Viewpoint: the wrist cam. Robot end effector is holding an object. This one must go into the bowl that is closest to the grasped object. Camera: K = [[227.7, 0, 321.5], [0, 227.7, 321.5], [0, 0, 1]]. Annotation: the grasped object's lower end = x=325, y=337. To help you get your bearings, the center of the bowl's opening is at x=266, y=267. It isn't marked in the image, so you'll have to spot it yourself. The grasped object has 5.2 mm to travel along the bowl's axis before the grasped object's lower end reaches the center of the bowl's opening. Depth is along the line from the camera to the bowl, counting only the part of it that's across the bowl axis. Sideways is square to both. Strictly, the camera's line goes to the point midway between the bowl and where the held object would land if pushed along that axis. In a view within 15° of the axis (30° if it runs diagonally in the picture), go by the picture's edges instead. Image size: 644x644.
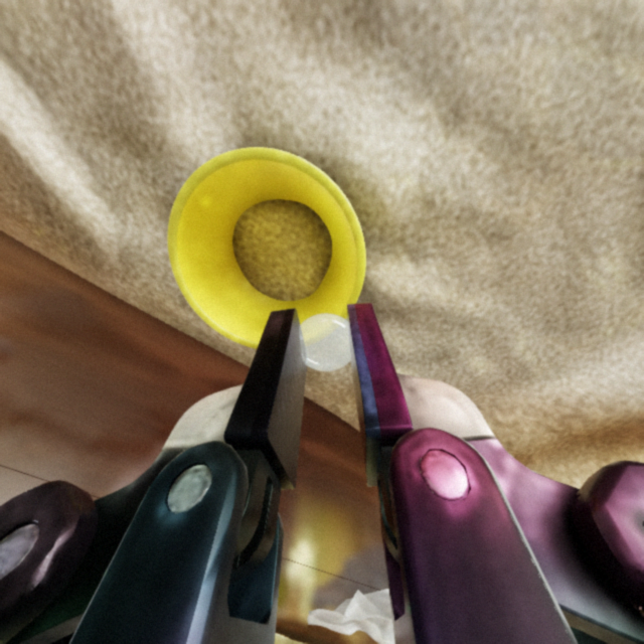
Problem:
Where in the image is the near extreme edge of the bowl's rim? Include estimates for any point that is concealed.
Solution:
x=296, y=167

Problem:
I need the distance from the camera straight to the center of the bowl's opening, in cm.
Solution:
7.2 cm

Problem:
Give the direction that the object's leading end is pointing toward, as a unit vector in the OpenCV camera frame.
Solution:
[0.02, -0.43, 0.90]

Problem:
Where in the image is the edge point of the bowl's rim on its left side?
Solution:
x=175, y=230

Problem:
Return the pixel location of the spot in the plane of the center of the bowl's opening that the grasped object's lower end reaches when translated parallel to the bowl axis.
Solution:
x=325, y=330

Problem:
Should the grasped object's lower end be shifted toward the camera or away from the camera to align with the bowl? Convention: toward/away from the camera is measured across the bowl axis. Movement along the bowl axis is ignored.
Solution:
Toward

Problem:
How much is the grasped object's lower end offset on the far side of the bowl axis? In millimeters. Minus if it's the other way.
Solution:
12.3

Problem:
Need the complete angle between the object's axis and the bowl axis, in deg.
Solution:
1°
